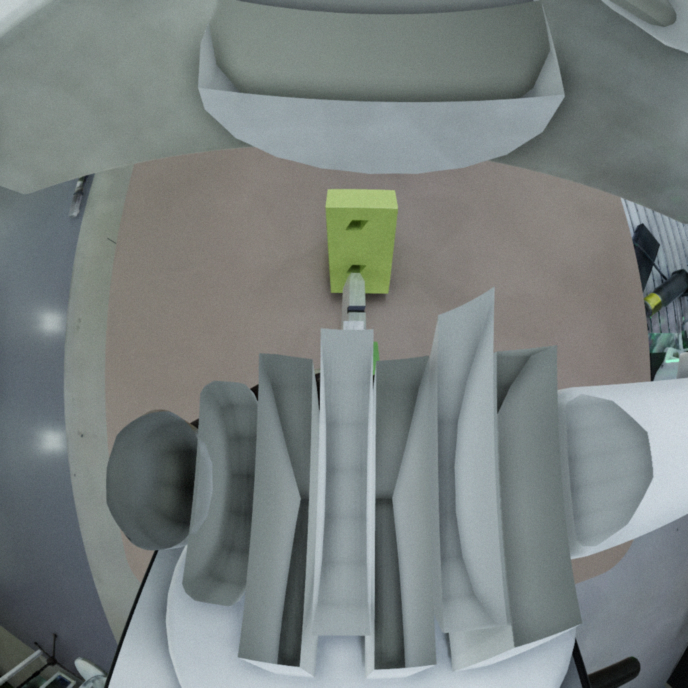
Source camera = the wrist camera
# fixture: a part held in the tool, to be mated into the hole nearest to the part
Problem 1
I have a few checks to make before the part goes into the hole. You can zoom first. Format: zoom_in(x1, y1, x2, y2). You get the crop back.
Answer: zoom_in(290, 230, 400, 340)
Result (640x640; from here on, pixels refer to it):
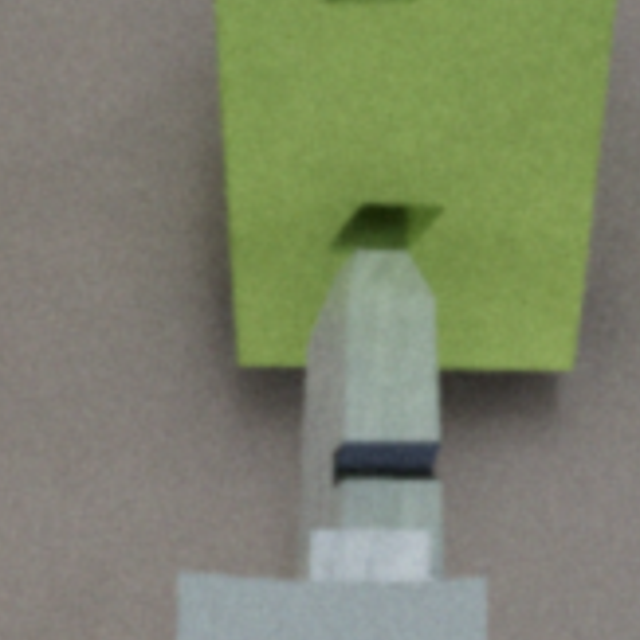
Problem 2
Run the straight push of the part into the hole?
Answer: No. Swing the part's rear end 7 deg away from the camera, pivoting on its leading end. Move the part 1.6 mm right and 4.9 mm away from the camera. Then slide it straight in.
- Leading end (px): (371, 262)
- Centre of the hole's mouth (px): (384, 228)
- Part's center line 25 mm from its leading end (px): (370, 391)
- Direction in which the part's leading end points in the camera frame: [0.03, -0.75, 0.66]
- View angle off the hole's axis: 43 deg
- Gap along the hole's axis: 11.4 mm
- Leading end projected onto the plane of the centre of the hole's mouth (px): (371, 201)
